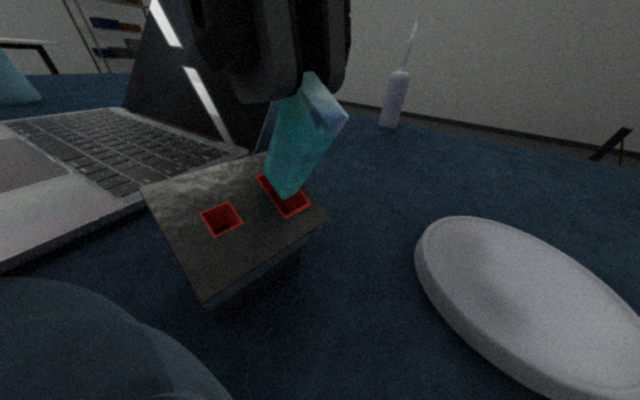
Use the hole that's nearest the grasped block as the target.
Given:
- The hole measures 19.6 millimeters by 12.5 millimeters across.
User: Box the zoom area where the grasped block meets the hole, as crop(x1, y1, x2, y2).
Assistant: crop(200, 40, 420, 260)
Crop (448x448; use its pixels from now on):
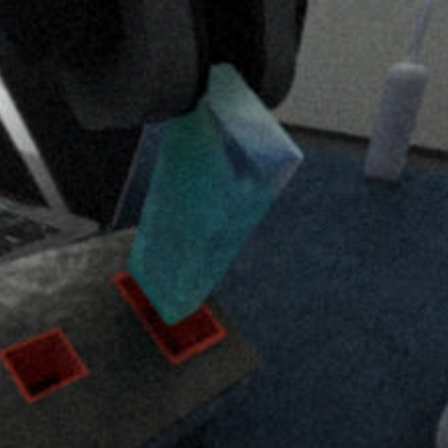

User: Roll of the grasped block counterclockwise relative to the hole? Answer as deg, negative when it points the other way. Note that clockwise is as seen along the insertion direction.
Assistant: 3

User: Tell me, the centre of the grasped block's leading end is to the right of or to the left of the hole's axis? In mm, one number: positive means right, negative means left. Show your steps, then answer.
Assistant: Leading end at (162, 290), hole at (170, 306)
Gap along the axis ≈ 3.8 mm
Pushed straight in, it lands at (158, 300)
Its miss has a component of 13.7 px left
Scale that way ≈ 4.95 px/mm
Offset = 13.7 / 4.95 = 2.8 mm
=> -2.8

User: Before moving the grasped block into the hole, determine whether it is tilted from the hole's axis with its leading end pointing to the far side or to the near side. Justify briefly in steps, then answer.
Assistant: Leading end at (162, 290)
30 mm back along its center line: (210, 187)
If it were straight, that would be at (209, 169)
The difference has a component of 15.3 px to the near side
At about 4.56 px/mm, that's 15.3 / 4.56 = 3.4 mm
Its back end leans asin(3.4 / 30) = 7° that way, so its leading end points to the far side
=> far side
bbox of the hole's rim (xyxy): [118, 261, 220, 357]
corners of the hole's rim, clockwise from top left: (118, 280), (168, 261), (220, 331), (172, 357)
